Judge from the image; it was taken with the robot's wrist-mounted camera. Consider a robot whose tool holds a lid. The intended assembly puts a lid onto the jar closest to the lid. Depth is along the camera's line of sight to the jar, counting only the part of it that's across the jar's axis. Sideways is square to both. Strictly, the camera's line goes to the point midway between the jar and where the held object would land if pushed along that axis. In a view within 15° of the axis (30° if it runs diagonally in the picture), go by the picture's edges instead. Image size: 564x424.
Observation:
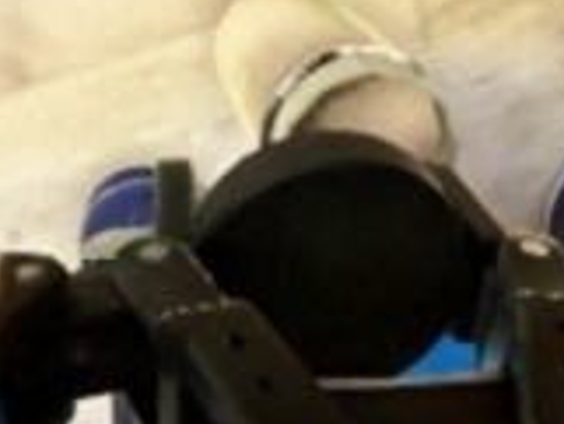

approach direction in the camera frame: [-0.10, -0.39, 0.92]
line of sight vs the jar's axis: 30°
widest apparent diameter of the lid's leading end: 270 px
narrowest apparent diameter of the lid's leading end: 226 px
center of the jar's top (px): [370, 158]
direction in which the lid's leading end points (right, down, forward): [-0.02, -0.40, 0.92]
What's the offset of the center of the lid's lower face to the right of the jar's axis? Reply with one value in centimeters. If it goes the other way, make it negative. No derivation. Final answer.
-1.87
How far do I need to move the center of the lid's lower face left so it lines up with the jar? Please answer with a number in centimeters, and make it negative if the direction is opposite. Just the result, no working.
-1.87
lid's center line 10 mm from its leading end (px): [330, 283]
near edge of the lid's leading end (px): [253, 148]
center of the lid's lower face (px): [321, 254]
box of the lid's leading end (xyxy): [185, 128, 451, 360]
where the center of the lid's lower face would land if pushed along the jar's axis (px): [280, 167]
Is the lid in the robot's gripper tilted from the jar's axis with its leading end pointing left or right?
right
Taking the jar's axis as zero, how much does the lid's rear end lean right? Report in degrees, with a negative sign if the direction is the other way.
-4
